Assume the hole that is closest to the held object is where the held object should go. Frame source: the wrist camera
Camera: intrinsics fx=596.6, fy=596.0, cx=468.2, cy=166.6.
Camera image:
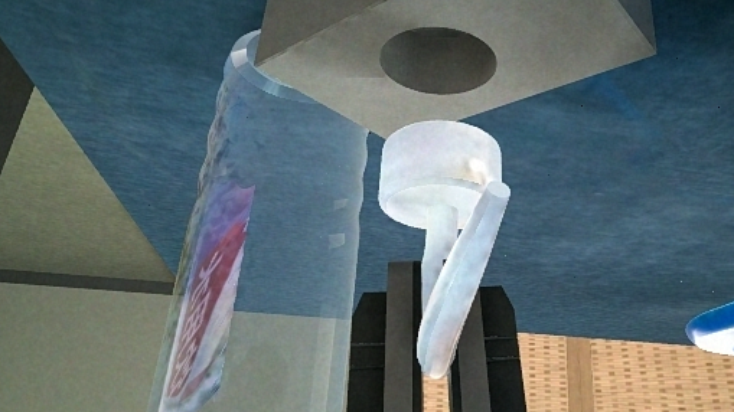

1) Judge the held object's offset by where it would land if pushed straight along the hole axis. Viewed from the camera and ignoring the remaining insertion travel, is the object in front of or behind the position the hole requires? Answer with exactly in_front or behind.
behind
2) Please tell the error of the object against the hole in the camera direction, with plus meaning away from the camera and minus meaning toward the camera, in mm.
+2.6 mm
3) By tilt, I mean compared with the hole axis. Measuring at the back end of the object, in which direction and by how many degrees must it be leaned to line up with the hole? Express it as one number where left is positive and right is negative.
+2°
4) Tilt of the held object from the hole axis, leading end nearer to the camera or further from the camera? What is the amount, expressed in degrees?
Further, 4 deg
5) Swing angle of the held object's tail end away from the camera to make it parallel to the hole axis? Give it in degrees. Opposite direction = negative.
4
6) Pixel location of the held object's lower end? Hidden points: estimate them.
x=441, y=149
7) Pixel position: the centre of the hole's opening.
x=438, y=63
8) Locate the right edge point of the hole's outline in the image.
x=496, y=67
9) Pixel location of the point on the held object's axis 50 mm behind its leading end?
x=437, y=342
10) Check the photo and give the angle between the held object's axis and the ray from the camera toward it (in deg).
60 deg
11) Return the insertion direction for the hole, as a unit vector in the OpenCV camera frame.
[0.03, -0.91, 0.41]
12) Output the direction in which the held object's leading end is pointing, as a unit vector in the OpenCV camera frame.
[0.00, -0.88, 0.48]
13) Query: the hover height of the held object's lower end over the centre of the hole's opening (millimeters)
24.8 mm
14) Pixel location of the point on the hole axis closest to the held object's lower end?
x=433, y=144
